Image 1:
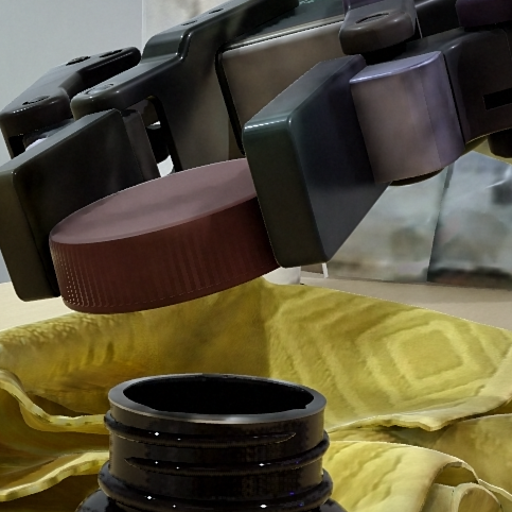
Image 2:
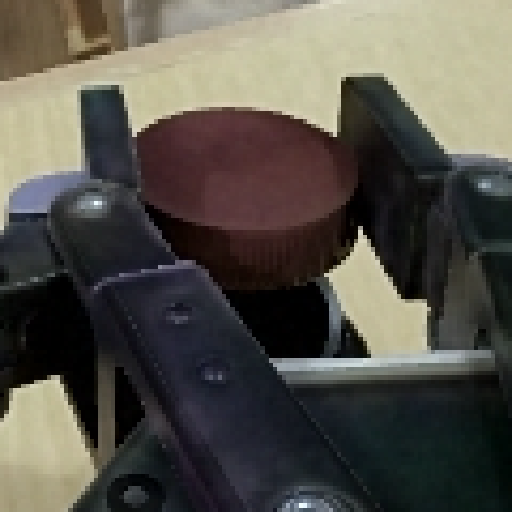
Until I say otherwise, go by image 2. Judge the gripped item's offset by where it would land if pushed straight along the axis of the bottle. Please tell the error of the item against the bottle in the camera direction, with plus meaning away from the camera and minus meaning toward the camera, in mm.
+6.3 mm
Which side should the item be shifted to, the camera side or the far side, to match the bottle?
The camera side, 6.3 mm.
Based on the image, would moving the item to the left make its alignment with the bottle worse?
No
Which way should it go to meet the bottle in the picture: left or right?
Left
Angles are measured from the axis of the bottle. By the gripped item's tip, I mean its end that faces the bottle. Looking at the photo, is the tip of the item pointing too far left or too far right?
It's pointing too far left.
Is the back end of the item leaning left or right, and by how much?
Right, 10°
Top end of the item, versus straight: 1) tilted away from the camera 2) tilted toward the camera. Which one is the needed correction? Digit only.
2
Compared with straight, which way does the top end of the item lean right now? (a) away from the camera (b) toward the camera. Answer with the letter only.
a
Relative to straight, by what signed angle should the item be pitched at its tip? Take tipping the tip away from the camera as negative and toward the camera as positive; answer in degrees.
-16°
